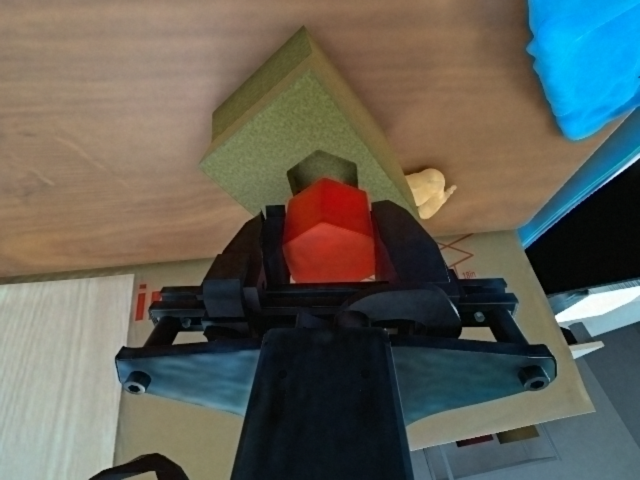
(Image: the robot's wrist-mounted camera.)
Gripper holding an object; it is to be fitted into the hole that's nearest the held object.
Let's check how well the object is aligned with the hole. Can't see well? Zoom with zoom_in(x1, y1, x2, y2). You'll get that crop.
zoom_in(230, 140, 410, 320)
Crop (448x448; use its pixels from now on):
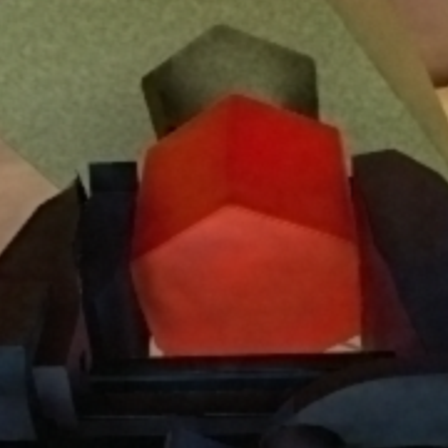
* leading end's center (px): (248, 183)
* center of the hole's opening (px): (233, 111)
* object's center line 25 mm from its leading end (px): (248, 294)
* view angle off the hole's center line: 32°
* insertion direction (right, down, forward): [0.03, -0.67, 0.75]
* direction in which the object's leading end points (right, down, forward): [0.02, -0.68, 0.74]
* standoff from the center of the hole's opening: 24 mm
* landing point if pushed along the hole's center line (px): (249, 103)
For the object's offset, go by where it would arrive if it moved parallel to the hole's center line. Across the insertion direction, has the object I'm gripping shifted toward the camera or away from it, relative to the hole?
It has shifted toward the camera.
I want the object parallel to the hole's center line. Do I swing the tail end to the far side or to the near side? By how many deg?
near side, 1°
